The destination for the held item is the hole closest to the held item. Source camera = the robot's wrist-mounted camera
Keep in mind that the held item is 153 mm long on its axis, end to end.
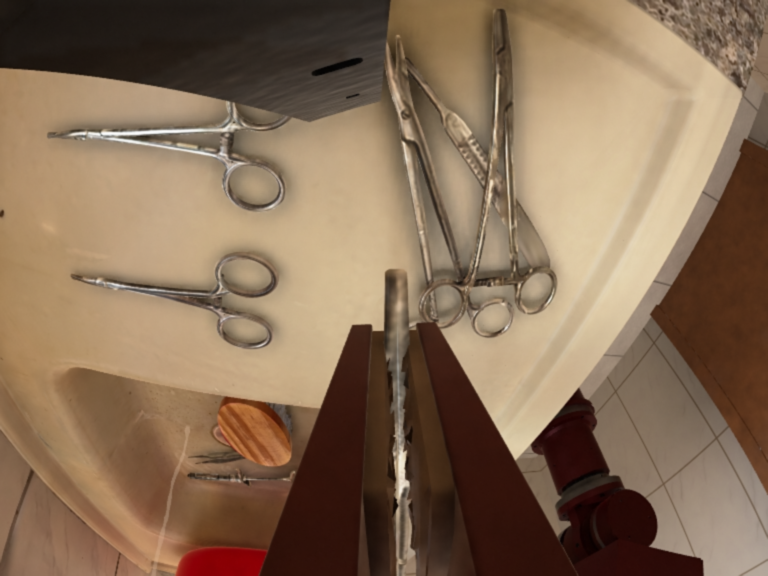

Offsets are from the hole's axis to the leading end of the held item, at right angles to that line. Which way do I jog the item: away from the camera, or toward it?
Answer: away
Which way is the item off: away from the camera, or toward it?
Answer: toward
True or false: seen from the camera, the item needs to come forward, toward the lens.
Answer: False
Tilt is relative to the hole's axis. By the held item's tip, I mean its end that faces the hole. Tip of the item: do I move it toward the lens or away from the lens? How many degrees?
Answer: Away from the lens, 7°
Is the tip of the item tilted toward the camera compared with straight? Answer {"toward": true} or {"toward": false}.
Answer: {"toward": true}
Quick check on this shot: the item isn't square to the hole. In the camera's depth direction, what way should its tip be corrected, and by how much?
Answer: Away from the camera, 7°
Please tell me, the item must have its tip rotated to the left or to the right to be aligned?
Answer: To the left.
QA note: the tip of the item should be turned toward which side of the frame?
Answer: Left
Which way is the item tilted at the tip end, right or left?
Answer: Right
